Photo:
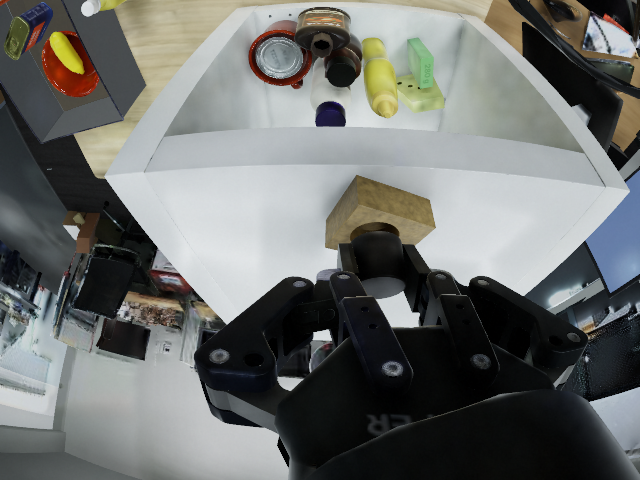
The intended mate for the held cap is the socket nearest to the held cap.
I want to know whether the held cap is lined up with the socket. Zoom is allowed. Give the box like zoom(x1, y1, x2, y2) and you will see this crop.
zoom(280, 140, 420, 280)
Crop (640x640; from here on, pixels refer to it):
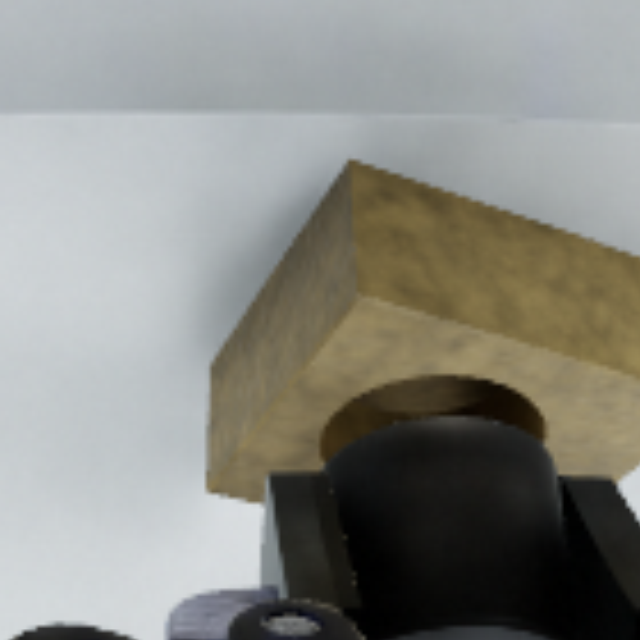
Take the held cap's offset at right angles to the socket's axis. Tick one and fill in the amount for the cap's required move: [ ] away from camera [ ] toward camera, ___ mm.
Away from camera, 14.1 mm
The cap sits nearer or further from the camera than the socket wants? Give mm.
Nearer, 14.1 mm.
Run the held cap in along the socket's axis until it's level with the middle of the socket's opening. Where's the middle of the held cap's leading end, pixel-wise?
(427, 383)
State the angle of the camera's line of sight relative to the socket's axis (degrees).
57
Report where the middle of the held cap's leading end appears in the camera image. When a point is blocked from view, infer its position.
(435, 485)
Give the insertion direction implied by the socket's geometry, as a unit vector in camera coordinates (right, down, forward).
[0.03, -0.84, 0.54]
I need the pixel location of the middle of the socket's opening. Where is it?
(432, 443)
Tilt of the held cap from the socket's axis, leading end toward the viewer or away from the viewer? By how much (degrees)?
1° away
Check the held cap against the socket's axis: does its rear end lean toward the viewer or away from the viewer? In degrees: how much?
1° toward
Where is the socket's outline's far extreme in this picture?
(437, 502)
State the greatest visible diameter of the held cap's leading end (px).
244
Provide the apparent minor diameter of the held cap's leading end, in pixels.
132
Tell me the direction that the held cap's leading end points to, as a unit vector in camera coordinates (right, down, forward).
[0.02, -0.83, 0.56]
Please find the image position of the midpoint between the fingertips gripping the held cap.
(432, 549)
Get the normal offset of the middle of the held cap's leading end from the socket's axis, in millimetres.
14.1
